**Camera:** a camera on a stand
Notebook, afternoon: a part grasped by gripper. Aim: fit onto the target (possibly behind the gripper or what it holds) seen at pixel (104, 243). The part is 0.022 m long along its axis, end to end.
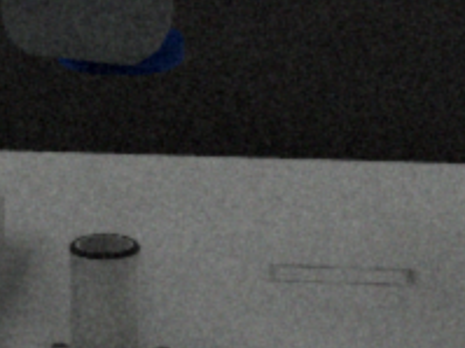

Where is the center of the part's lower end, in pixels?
(120, 62)

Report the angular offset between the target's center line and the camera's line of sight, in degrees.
71.9 deg

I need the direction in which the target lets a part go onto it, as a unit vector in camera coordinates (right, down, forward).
[0.00, 0.98, 0.20]

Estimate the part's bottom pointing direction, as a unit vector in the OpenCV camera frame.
[0.00, 0.98, 0.19]

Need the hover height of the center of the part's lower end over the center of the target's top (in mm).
22.6 mm

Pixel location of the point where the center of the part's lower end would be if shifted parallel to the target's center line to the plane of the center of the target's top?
(120, 250)

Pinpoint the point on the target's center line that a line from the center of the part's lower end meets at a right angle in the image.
(104, 57)

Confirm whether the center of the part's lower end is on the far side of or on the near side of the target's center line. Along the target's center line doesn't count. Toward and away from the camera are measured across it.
Near side

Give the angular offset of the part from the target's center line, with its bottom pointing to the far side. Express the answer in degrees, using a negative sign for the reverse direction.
-0.7
